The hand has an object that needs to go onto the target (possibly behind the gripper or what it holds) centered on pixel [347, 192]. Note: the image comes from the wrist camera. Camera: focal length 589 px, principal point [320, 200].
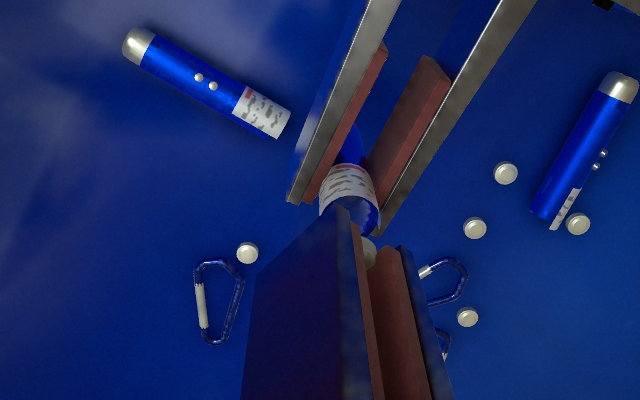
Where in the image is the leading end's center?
[353, 248]
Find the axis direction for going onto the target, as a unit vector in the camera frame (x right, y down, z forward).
[0.00, -0.42, 0.91]
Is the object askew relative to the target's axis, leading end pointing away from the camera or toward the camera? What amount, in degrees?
Toward, 23 degrees
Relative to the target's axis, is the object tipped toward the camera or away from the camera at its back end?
Away
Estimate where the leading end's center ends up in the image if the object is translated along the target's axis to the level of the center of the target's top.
[346, 184]
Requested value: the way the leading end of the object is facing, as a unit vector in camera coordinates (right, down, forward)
[0.13, -0.74, 0.66]
